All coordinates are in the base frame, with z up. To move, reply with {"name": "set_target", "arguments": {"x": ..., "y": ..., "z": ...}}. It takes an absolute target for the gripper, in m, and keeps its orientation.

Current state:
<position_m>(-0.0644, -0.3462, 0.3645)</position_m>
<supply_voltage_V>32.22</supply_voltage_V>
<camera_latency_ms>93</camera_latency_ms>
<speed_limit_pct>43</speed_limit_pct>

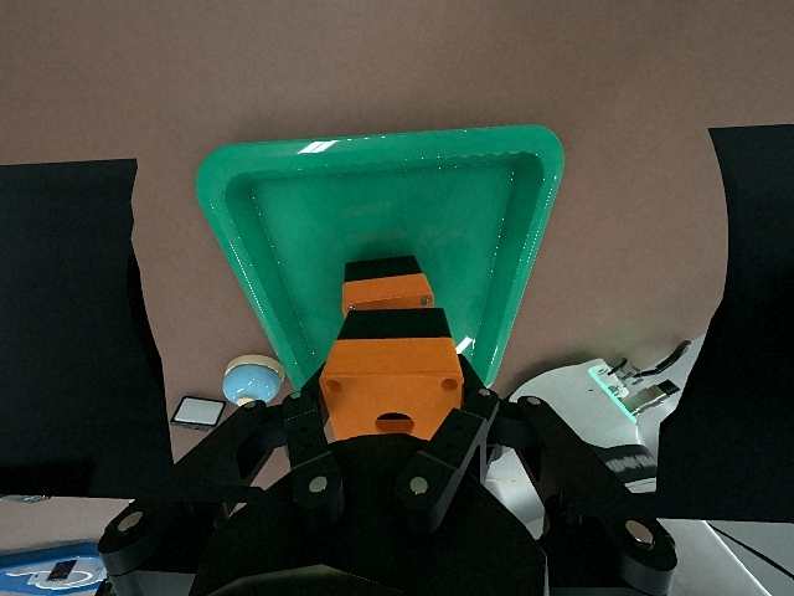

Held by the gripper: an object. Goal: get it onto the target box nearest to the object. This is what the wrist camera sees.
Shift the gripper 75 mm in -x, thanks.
{"name": "set_target", "arguments": {"x": -0.1394, "y": -0.3462, "z": 0.3645}}
